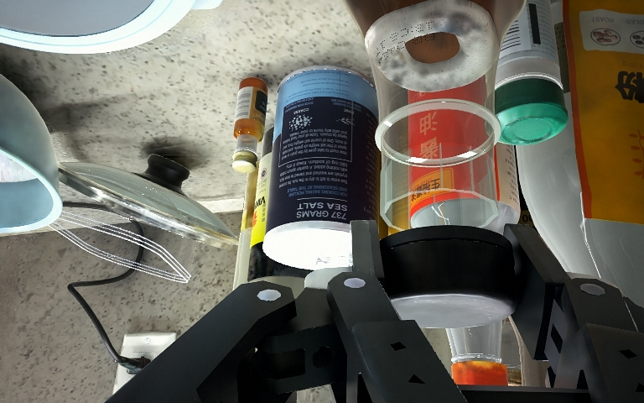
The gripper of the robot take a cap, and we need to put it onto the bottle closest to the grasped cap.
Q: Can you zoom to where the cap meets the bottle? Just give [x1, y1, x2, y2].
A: [310, 100, 530, 320]
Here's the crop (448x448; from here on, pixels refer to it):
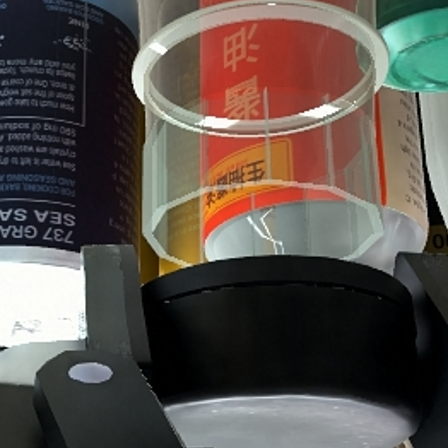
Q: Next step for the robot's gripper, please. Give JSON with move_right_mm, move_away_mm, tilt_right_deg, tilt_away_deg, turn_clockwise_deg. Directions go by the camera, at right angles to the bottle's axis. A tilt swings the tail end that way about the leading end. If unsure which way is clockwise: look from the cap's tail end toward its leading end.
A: {"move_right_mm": -0.1, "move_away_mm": 0.1, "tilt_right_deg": -1, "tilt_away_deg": 0, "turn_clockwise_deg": 0}
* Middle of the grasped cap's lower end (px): [265, 307]
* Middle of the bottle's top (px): [261, 233]
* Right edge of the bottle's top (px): [385, 228]
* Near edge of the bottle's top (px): [259, 179]
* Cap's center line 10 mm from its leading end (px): [269, 376]
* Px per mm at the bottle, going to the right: 7.0
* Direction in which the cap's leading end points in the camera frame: [0.04, -0.90, 0.44]
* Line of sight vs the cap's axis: 69°
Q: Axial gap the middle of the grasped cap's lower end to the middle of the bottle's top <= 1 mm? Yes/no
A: No
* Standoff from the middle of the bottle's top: 12 mm
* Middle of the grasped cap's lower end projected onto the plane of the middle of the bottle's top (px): [262, 232]
